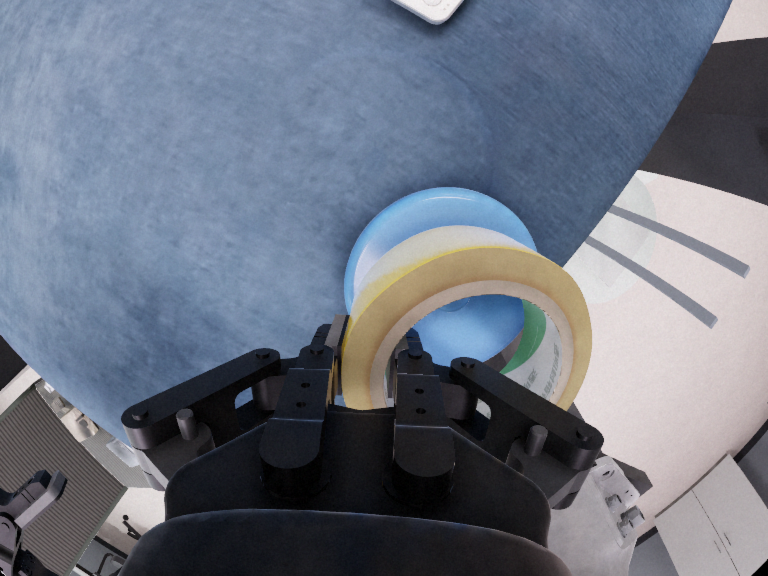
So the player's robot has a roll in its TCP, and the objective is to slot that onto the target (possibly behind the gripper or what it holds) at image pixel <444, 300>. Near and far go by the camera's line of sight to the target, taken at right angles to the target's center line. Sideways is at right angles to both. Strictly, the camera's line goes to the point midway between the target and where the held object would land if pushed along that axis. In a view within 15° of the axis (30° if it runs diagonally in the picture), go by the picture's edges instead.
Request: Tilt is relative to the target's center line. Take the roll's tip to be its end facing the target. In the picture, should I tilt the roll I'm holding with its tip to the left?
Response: No
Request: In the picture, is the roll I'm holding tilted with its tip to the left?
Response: Yes
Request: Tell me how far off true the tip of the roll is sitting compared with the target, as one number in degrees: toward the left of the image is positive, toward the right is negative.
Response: 3°
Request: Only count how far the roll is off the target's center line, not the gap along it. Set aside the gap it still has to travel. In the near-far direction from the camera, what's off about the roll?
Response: It's too far from the camera.
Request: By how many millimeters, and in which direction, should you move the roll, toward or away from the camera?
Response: 14.7 mm toward the camera
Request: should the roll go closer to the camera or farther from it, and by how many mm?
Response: closer to the camera, 14.7 mm
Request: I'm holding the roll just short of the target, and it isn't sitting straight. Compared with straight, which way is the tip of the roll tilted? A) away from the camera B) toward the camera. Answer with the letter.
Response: A
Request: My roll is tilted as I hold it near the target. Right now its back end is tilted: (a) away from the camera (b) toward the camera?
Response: b
